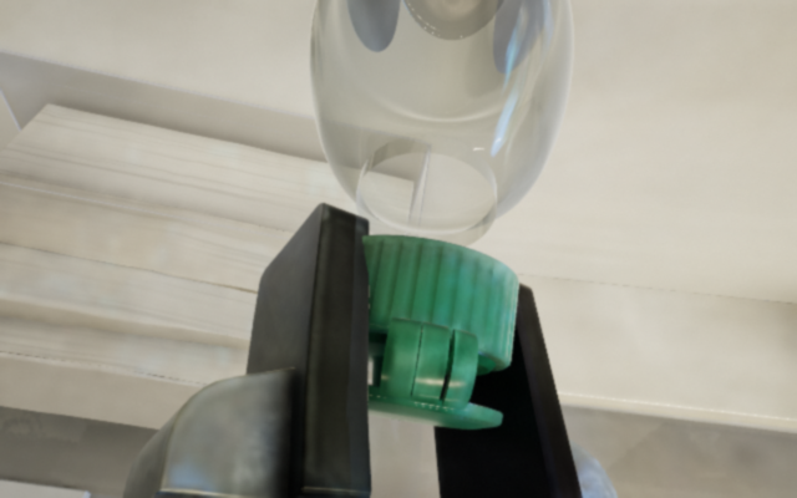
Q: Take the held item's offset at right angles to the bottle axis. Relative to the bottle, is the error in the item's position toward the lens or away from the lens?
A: Away from the lens

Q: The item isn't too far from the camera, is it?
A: Yes, it is.

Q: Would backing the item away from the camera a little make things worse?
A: Yes

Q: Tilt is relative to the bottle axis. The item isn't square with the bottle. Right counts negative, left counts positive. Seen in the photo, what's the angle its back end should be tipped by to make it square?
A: -3°

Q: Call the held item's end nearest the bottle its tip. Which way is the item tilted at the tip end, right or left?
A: Right

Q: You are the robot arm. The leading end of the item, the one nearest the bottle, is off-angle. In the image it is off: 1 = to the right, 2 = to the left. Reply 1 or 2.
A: 1

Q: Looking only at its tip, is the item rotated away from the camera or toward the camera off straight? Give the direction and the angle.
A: Toward the camera, 20°

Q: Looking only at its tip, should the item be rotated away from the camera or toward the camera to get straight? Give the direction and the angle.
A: Away from the camera, 20°

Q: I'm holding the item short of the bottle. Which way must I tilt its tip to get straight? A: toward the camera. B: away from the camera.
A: B
